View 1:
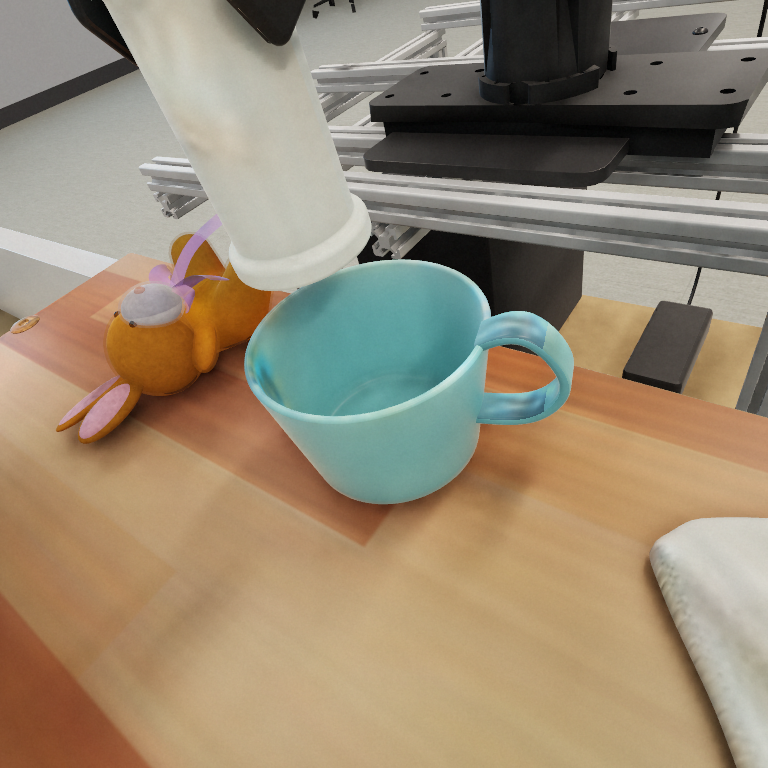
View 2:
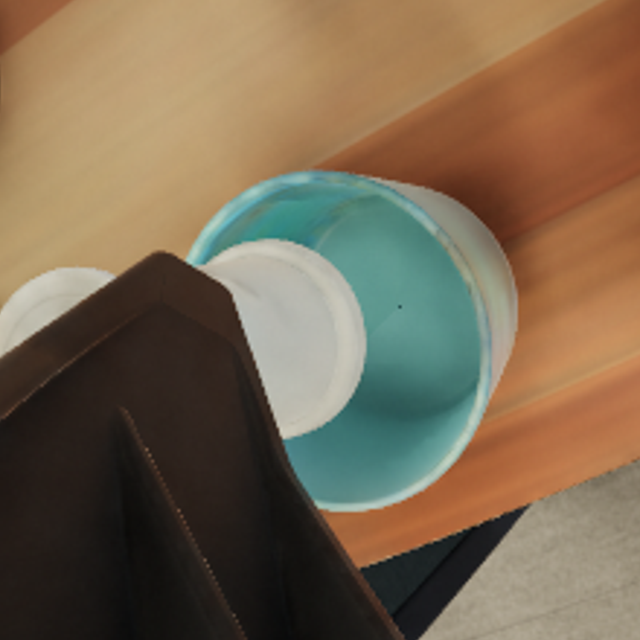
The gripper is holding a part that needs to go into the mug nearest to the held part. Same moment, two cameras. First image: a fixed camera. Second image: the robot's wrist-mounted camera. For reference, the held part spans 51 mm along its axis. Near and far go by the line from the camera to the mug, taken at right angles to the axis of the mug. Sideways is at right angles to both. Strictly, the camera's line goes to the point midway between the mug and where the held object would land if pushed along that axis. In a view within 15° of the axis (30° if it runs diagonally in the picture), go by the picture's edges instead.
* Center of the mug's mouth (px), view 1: (363, 327)
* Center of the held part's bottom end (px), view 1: (304, 247)
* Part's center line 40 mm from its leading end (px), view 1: (211, 29)
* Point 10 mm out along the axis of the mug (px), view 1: (352, 292)
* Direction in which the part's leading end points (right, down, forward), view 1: [0.26, 0.67, 0.70]
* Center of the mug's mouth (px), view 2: (322, 346)
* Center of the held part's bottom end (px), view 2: (277, 337)
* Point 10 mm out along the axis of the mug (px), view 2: (297, 359)
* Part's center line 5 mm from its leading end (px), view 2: (262, 342)
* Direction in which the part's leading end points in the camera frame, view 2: [0.54, -0.13, 0.83]
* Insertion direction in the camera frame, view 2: [0.52, -0.20, 0.83]
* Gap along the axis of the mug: 22.8 mm
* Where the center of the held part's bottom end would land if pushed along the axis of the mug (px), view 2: (337, 309)
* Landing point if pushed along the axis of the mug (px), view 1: (334, 333)
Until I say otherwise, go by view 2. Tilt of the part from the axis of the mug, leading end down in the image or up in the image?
Down
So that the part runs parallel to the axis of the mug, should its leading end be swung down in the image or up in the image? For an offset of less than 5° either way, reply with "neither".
neither
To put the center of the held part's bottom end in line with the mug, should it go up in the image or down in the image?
Down
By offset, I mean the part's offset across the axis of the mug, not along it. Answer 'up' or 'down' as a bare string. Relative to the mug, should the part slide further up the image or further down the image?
down
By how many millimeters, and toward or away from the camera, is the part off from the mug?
5.6 mm toward the camera.
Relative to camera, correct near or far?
Far
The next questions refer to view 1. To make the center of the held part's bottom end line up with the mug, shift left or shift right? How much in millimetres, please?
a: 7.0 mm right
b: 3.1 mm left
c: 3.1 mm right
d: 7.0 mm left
a
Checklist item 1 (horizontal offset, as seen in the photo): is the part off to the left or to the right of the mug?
Left
